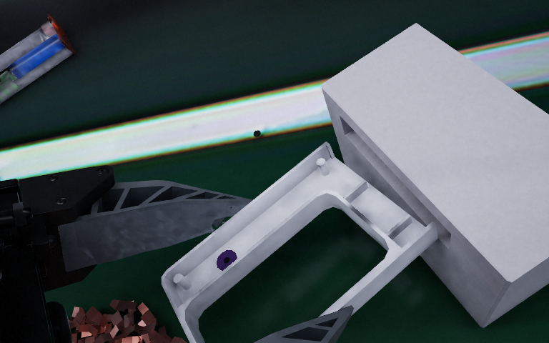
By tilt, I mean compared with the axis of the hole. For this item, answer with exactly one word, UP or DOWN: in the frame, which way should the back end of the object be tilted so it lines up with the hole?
UP

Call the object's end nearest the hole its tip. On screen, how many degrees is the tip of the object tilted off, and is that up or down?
6°, up

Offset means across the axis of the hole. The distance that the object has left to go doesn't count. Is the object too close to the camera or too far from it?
Too far

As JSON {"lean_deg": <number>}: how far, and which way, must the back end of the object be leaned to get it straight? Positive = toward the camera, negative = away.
{"lean_deg": -5}

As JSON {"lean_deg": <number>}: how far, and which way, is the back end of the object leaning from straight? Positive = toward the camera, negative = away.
{"lean_deg": 5}
